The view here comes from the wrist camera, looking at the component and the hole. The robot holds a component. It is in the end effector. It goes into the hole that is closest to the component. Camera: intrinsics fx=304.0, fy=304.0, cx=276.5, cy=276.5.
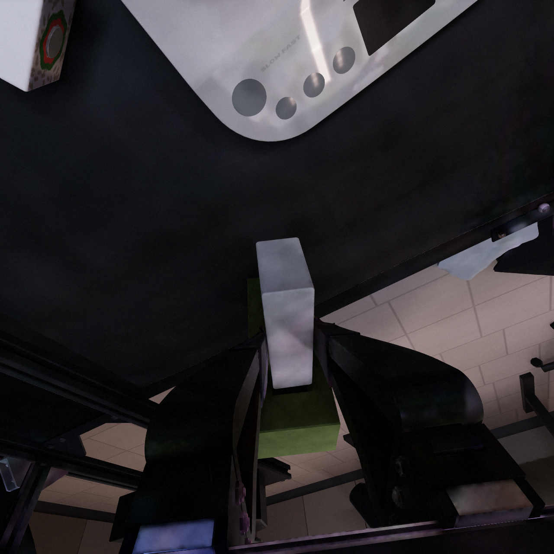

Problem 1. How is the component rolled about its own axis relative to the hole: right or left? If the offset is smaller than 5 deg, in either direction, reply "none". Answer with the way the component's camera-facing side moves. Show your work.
Across its leading end, its midline runs from (270, 360) to (305, 355)
Matched to the hole, that would run from (269, 359) to (305, 355)
So it's rolled about 2° right
Answer: none
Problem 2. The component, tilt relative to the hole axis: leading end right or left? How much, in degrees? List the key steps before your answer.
Leading end at (287, 357)
50 mm back along its center line: (284, 293)
If it were straight, that would be at (285, 295)
The difference has a component of 1.2 px left
At about 2.17 px/mm, that's 1.2 / 2.17 = 0.6 mm
Its rear end leans asin(0.6 / 50) = 1° that way, so its leading end points right
Answer: right, 1 deg
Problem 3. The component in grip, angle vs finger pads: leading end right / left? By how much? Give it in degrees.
right, 1 deg
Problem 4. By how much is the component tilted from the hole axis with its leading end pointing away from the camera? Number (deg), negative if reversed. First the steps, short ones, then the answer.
If it were straight, the component would be seen about 34° from end-on
It's seen about 35° from end-on
Its rear end leans 35 - 34 = 1° farther from the camera, so its leading end points closer to the camera
Answer: -1
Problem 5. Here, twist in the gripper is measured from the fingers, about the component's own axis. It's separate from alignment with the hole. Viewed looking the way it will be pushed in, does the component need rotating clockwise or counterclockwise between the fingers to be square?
clockwise
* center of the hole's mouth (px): (287, 362)
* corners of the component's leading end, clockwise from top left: (267, 335), (300, 330), (312, 384), (273, 389)
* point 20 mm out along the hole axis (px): (286, 340)
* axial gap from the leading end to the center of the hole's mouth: 1.0 mm
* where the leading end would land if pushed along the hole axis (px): (288, 358)
